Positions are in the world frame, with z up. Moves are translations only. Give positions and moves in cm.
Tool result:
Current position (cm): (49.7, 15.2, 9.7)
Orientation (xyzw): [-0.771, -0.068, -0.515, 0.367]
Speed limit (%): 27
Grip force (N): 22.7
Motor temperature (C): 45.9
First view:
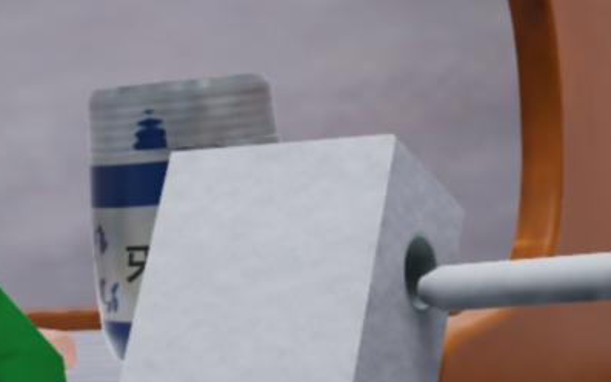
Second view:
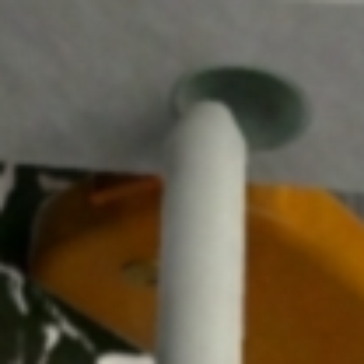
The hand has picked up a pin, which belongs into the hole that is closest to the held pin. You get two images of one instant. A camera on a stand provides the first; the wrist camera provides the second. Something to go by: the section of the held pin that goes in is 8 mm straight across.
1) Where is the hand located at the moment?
(49.7, 15.2, 9.7)
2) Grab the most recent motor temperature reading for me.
45.9 C
